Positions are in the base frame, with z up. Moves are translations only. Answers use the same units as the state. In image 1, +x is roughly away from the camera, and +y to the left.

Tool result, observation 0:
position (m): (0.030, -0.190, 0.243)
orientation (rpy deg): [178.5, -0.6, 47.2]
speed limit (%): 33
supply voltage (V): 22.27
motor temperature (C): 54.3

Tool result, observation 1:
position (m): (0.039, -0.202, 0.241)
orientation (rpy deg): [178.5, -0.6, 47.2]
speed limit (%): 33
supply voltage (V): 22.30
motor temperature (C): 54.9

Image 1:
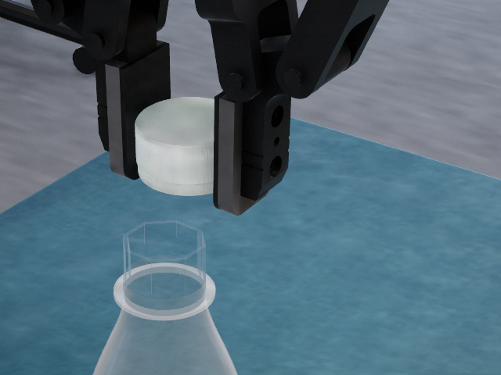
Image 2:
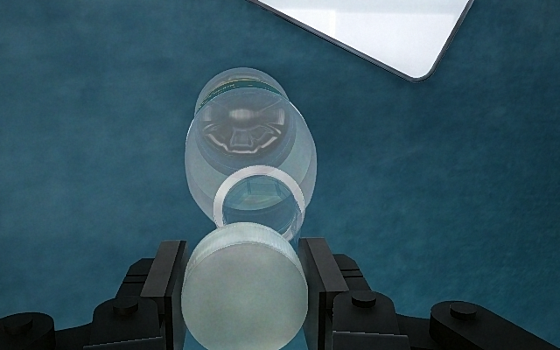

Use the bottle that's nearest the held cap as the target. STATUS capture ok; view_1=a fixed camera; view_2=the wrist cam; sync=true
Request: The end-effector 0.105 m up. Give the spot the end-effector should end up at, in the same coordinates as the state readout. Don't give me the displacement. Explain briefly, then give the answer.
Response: Now at (0.039, -0.202, 0.241)
Move by (0.000, 0.000, 0.105)
x: 0.039 + 0.000 = 0.039
y: -0.202 + 0.000 = -0.202
z: 0.241 + 0.105 = 0.346
=> (0.039, -0.202, 0.346)
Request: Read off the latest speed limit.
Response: 33%
